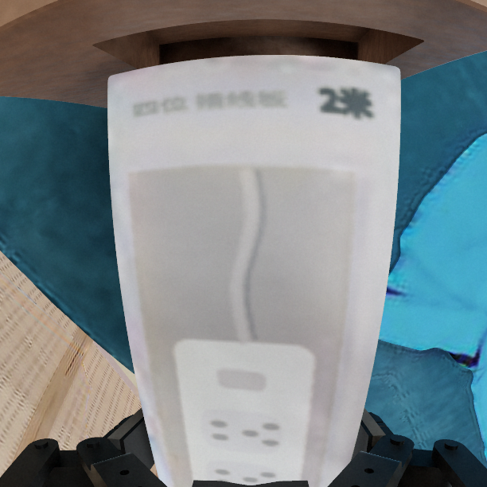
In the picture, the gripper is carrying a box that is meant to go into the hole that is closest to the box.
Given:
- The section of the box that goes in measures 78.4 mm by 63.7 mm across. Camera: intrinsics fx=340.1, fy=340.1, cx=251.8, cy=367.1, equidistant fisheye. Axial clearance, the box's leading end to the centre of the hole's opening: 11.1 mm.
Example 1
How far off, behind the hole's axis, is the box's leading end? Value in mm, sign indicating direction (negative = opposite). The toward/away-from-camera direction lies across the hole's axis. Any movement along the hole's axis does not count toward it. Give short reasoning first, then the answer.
Leading end at [258, 86], hole at [258, 54]
Gap along the axis ≈ 11.1 mm
Pushed straight in, it lands at [258, 57]
Its miss has a component of 3.5 px away from the viewer
Scale that way ≈ 0.74 px/mm
Offset = 3.5 / 0.74 = 4.7 mm
So: +4.7
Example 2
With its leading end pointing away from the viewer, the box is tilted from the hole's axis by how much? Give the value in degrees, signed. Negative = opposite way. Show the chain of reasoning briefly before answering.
Leading end at [258, 86]
50 mm back along its center line: [257, 222]
If it were straight, that would be at [260, 219]
The difference has a component of 3.0 px toward the viewer
At about 0.55 px/mm, that's 3.0 / 0.55 = 5.5 mm
Its tail end leans asin(5.5 / 50) = 6° that way, so its leading end points away from the viewer
So: +6
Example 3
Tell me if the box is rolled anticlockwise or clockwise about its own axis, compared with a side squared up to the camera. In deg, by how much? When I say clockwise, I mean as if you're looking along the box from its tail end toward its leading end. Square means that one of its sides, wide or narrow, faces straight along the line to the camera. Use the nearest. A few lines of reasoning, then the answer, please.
Across its leading end, its midline runs from [149, 96] to [375, 93]
Square to the camera, that would run from [145, 93] to [372, 96]
So it's rolled about 6° anticlockwise
So: 6° anticlockwise
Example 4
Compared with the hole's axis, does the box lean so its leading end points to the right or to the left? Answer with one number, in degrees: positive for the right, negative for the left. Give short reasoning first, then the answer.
Leading end at [258, 86]
50 mm back along its center line: [257, 222]
If it were straight, that would be at [260, 219]
The difference has a component of 3.2 px to the left
At about 2.8 px/mm, that's 3.2 / 2.8 = 1.1 mm
Its tail end leans asin(1.1 / 50) = 1° that way, so its leading end points to the right
So: +1
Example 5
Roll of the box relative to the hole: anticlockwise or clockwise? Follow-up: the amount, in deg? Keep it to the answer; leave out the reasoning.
6° anticlockwise
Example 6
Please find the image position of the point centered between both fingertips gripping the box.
[251, 419]
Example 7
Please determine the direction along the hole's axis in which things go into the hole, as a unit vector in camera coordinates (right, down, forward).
[-0.02, -0.80, -0.59]
